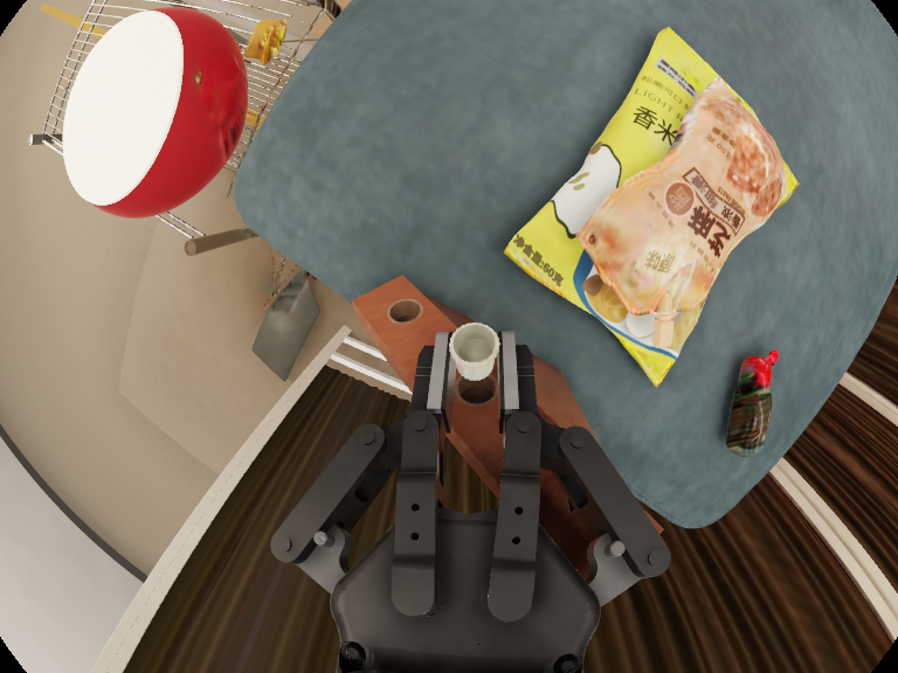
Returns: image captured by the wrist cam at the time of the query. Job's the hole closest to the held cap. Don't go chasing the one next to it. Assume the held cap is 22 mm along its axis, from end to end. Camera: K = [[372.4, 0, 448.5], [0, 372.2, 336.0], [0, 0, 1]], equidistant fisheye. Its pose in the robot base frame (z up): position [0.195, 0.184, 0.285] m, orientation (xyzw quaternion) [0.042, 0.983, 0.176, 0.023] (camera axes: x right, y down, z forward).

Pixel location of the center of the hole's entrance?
[476, 387]
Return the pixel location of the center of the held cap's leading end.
[474, 365]
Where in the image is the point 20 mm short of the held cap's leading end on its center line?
[472, 344]
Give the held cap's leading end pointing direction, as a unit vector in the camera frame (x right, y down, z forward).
[0.10, 0.48, 0.87]
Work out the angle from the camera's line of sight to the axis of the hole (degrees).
34 degrees
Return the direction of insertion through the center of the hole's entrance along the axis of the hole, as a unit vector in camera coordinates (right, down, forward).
[0.09, 0.66, 0.74]
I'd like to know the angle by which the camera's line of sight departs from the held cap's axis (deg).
24 degrees
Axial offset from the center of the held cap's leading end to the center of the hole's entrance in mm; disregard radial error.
17.5 mm
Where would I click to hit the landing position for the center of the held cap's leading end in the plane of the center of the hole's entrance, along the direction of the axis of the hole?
[476, 387]
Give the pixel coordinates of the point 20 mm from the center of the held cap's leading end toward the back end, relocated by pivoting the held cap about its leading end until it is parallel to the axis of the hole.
[472, 335]
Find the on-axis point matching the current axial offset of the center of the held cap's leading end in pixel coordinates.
[475, 365]
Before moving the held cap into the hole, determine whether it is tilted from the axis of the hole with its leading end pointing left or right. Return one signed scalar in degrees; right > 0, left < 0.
1
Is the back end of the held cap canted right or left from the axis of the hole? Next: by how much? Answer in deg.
left, 1 degree
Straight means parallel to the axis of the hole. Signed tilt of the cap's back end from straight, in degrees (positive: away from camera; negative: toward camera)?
-13°
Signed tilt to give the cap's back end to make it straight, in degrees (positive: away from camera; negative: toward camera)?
+13°
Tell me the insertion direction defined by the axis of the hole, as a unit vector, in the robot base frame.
[0.00, 0.88, -0.47]
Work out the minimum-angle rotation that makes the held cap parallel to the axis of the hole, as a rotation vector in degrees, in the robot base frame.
[13, 0, -1]
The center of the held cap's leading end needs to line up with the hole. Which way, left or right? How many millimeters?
right, 0.1 mm
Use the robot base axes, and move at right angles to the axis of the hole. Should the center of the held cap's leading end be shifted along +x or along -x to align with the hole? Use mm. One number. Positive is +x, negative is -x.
-0.1
